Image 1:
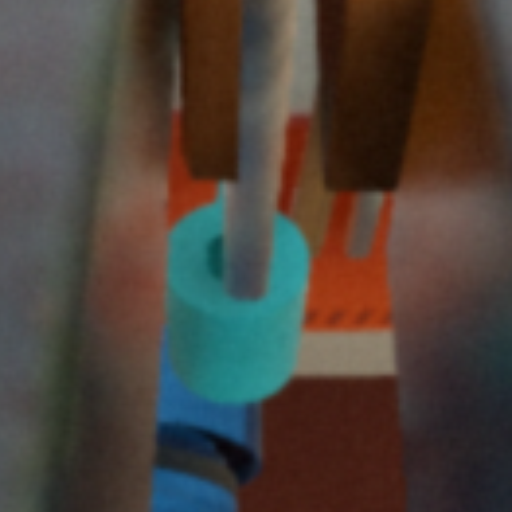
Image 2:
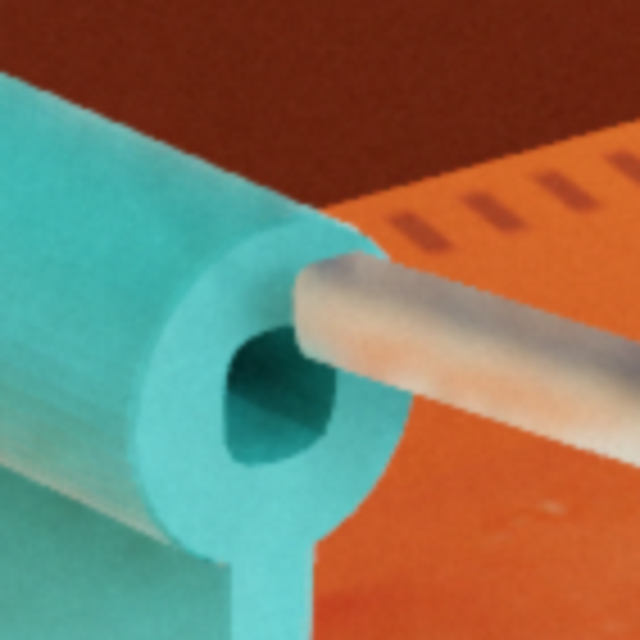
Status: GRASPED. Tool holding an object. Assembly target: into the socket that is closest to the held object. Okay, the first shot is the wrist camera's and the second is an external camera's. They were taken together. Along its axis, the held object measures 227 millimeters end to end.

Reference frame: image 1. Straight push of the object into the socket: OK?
Not yet. Swing the object's tail end 5° to the far side, pivoting on its leading end. Move the object 1.3 mm left and 6.9 mm to the far side. Then guide it straight in.
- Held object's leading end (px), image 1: [245, 283]
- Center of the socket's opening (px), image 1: [235, 257]
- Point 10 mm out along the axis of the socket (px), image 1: [236, 217]
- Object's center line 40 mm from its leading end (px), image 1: [257, 108]
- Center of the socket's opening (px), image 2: [279, 393]
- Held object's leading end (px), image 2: [327, 301]
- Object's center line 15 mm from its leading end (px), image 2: [520, 365]
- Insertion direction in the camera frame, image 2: [-0.68, -0.29, 0.67]
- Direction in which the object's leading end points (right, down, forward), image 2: [-0.68, -0.22, 0.70]
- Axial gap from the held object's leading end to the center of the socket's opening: 5.4 mm
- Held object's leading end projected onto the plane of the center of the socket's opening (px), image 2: [259, 271]
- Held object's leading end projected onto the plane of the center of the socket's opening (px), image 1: [245, 303]

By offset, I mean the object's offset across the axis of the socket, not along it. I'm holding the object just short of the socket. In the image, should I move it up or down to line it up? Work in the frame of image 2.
down

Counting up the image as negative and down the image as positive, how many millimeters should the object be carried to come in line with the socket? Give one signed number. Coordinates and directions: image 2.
+5.2 mm
